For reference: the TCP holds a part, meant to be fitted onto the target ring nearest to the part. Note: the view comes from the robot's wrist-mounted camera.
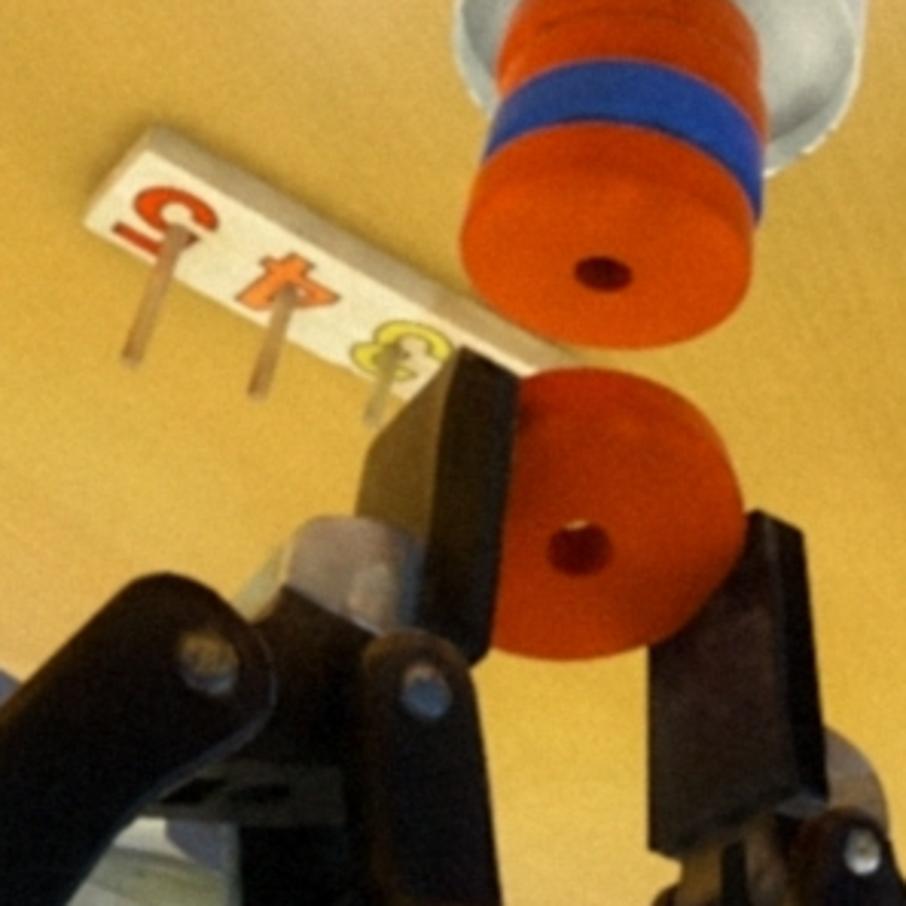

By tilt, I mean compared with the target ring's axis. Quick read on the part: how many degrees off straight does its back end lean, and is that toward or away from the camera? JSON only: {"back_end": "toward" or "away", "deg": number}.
{"back_end": "toward", "deg": 26.0}
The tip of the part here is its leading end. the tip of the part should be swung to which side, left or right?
right
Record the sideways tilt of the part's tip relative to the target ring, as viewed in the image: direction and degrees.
Left, 10.5°
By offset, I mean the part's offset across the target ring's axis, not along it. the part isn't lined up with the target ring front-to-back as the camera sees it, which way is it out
back, away from the camera
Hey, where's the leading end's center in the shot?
[571, 495]
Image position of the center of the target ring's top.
[602, 275]
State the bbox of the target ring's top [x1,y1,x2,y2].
[460, 181, 750, 355]
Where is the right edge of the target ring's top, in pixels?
[749, 295]
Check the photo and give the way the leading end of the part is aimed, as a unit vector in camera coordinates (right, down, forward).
[-0.10, -0.39, 0.91]
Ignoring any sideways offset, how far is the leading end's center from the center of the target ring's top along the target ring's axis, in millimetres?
30 mm
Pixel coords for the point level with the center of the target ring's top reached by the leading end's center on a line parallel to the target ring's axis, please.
[601, 286]
